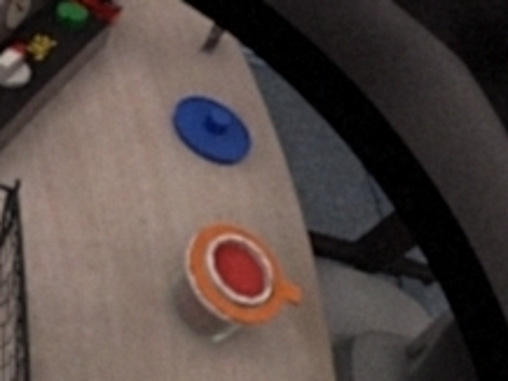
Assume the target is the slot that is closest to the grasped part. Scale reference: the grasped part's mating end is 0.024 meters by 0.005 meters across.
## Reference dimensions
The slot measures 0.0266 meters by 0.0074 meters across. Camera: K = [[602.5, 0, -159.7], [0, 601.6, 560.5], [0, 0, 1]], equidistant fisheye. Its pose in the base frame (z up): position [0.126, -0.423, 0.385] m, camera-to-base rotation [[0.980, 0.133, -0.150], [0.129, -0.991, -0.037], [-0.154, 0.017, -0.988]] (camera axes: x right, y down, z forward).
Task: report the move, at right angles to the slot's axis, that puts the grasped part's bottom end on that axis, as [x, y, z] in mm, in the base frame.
[-14.0, 5.5, 0.0]

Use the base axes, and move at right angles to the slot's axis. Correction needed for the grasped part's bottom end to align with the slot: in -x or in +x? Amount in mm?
-x, 14.0 mm

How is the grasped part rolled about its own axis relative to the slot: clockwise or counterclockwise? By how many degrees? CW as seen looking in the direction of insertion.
Unclear from this view: somewhere between 31° clockwise and 8° counterclockwise. I'd look again from closer, or from another side.

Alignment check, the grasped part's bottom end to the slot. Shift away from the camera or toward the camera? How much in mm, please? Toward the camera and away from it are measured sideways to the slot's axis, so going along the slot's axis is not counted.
Unclear from this view: somewhere between 10.0 mm toward and 7.0 mm away. A closer look or another angle would help.

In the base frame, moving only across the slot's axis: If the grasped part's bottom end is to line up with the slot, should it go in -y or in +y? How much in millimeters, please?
Hard to tell from this view: probably between 3.0 mm +y and 19.0 mm +y. A closer look or another angle would help.

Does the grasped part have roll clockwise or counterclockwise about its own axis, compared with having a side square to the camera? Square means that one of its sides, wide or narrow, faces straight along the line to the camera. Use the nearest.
Clockwise

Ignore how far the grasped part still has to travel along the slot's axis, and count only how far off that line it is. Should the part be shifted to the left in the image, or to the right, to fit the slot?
It should be shifted to the left.

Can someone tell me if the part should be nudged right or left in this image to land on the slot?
It should be nudged left.

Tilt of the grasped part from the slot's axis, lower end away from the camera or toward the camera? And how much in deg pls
Hard to tell from this view: somewhere between 25° toward and 5° away. A closer look or another angle would help.

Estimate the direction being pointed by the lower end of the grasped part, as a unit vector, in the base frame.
[0.18, -0.24, -0.95]

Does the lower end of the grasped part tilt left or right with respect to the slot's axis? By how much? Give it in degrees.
Unclear from this view: probably between 1° left and 28° right. A closer look or another angle would help.
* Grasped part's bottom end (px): (109, 7)
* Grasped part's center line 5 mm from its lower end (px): (109, 2)
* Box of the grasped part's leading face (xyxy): [97, 2, 123, 11]
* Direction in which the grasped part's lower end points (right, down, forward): [0.29, 0.25, 0.92]
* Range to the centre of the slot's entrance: 61.3 cm

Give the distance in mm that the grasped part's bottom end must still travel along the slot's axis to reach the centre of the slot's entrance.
Hard to tell at this size: about 0 to 30 mm. A closer look would help.
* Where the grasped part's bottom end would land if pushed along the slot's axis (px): (108, 13)
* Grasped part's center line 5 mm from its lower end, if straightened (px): (111, 3)
